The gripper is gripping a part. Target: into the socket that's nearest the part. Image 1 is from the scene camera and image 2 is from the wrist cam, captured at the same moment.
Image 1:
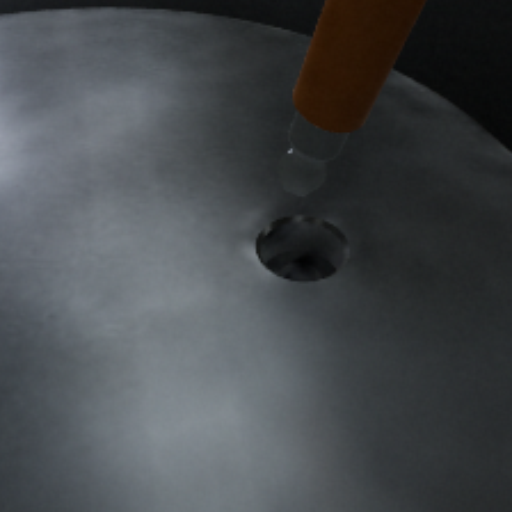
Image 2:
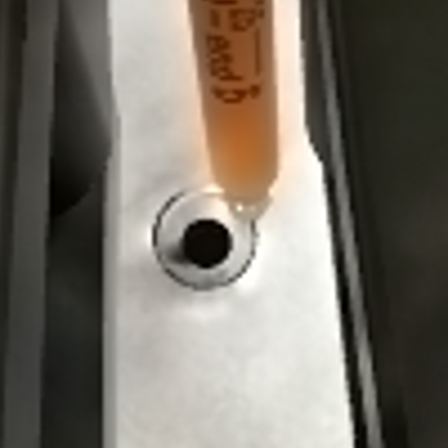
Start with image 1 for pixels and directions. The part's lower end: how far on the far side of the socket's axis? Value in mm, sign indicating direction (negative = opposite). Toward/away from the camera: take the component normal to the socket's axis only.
-6

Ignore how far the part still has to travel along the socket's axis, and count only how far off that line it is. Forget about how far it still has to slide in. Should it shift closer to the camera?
No

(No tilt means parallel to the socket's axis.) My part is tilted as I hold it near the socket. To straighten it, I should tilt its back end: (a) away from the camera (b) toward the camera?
a

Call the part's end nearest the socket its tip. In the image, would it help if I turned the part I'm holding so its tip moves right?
Yes

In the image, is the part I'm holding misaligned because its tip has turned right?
No
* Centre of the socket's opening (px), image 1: [302, 247]
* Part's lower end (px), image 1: [296, 183]
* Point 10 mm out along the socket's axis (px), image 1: [307, 191]
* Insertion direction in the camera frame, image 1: [-0.03, 0.67, 0.74]
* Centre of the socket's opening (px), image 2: [205, 237]
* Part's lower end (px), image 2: [248, 205]
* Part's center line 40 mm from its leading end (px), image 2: [232, 38]
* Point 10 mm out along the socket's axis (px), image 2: [202, 228]
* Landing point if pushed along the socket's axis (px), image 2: [248, 221]
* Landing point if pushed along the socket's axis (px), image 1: [290, 275]
